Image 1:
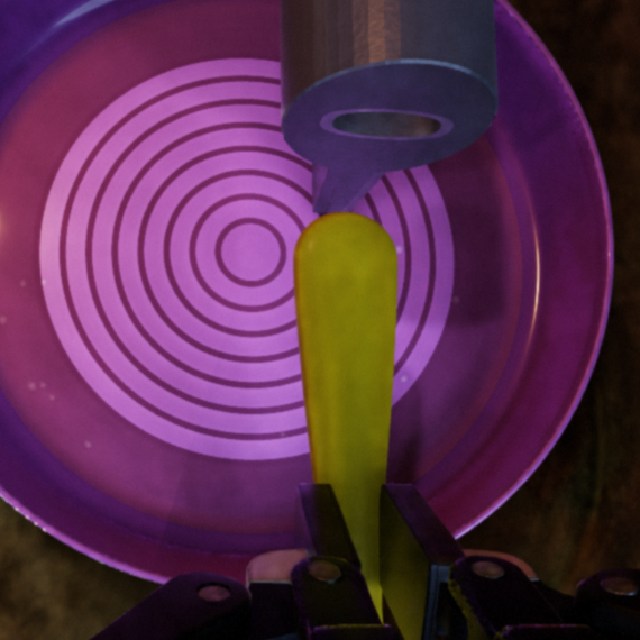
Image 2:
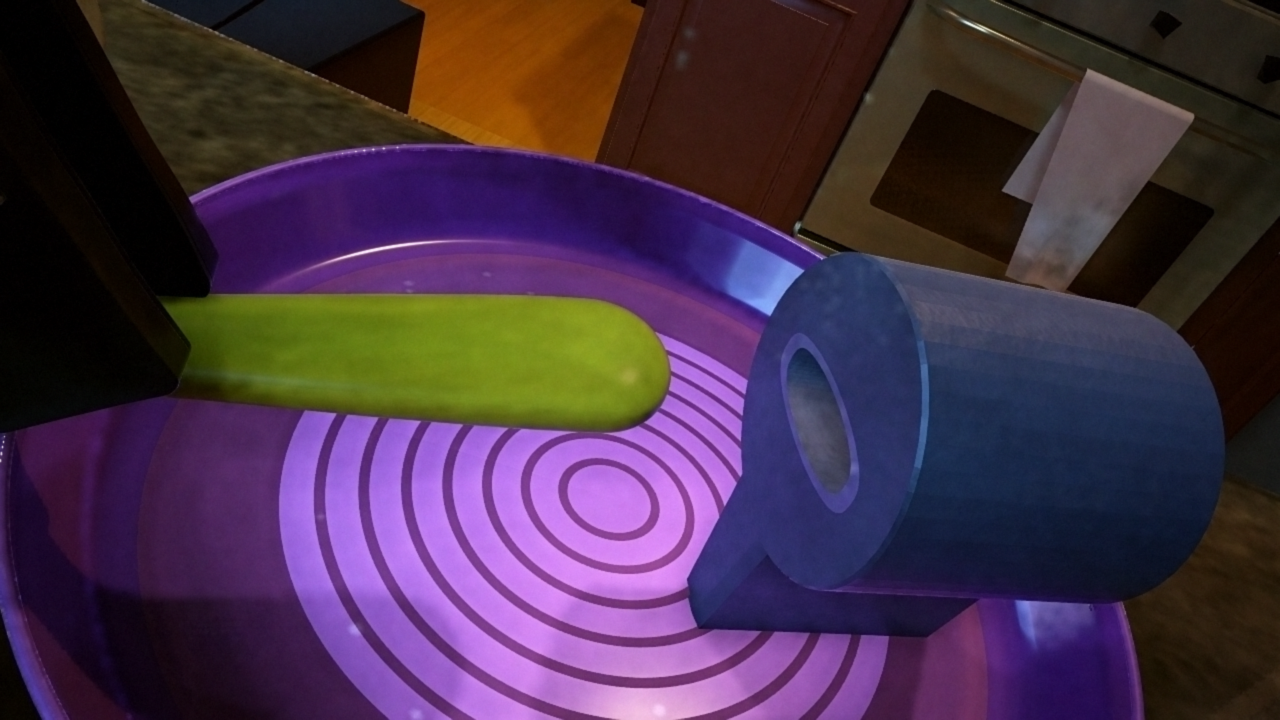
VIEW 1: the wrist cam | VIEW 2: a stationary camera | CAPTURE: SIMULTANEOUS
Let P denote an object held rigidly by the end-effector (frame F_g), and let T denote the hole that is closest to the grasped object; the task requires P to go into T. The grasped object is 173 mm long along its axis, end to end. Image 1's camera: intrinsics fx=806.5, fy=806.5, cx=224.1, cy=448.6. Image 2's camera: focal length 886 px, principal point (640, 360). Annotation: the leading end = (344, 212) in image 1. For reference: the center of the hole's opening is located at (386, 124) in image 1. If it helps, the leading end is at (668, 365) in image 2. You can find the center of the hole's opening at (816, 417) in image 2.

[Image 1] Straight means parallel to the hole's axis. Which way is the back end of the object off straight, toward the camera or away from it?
Away from the camera, by 6°.
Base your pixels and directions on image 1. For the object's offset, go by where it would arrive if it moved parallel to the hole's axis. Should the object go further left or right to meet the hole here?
right
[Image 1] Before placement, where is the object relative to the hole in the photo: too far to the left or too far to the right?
It's too far to the left.
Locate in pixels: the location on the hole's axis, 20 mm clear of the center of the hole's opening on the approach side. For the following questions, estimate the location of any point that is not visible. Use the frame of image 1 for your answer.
(389, 212)
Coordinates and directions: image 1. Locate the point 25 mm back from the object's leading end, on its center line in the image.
(345, 326)
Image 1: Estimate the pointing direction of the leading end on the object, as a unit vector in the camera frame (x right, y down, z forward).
[-0.01, -1.00, 0.02]
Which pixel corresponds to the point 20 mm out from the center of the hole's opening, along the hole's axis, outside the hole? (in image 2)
(683, 400)
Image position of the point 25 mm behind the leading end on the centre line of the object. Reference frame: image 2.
(488, 356)
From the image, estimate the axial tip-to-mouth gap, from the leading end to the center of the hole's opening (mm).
19.5
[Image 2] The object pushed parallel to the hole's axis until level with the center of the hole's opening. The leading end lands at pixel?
(790, 382)
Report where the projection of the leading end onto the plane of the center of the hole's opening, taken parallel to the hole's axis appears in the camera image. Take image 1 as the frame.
(342, 128)
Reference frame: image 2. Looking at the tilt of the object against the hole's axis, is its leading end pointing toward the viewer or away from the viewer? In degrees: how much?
3° toward
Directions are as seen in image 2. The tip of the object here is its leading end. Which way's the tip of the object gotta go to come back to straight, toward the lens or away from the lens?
Away
